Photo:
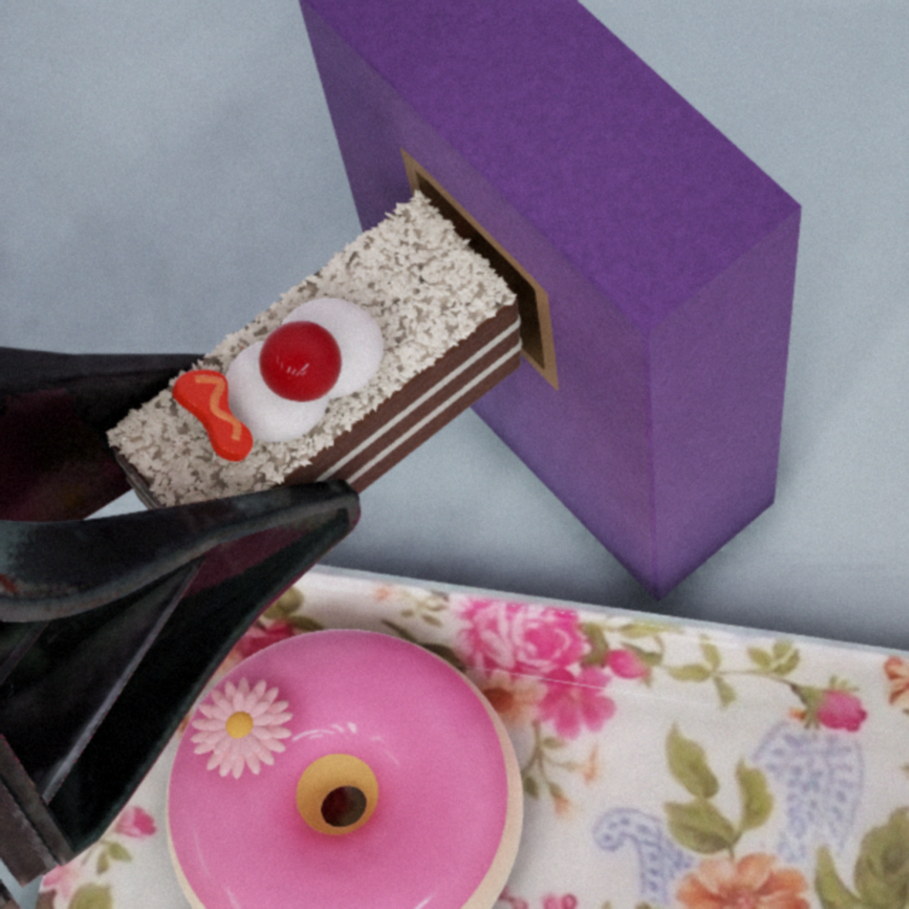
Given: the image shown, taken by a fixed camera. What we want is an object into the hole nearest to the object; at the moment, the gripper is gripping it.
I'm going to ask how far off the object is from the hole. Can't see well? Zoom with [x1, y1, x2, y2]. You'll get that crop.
[180, 60, 720, 600]
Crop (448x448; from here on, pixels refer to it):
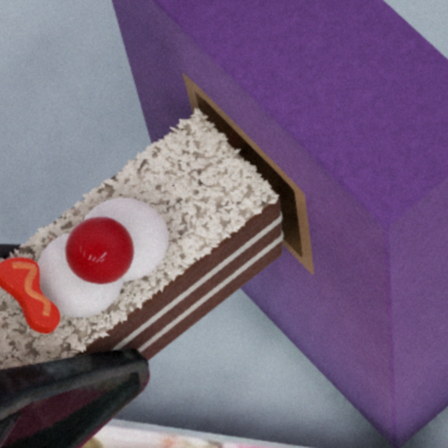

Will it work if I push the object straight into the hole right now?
Not yet. Twist the object 3 deg anticlockwise, as seen from its tail end. Then push it straight in.

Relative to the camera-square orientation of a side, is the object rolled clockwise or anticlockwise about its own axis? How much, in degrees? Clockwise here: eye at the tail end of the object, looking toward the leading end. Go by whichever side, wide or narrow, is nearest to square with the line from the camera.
22 deg anticlockwise

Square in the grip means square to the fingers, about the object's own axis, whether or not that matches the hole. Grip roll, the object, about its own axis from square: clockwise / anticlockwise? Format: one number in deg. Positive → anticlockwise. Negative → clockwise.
-7

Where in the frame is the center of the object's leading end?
x=244, y=179

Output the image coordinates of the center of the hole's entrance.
x=250, y=176

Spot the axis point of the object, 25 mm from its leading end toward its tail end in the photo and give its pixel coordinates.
x=156, y=247

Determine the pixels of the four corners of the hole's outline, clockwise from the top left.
x=194, y=90, x=293, y=189, x=303, y=259, x=211, y=166

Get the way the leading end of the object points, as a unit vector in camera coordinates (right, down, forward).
[0.77, -0.61, 0.20]

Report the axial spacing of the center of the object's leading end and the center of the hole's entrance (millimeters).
1.4

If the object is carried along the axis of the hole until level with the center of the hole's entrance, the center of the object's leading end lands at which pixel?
x=249, y=175
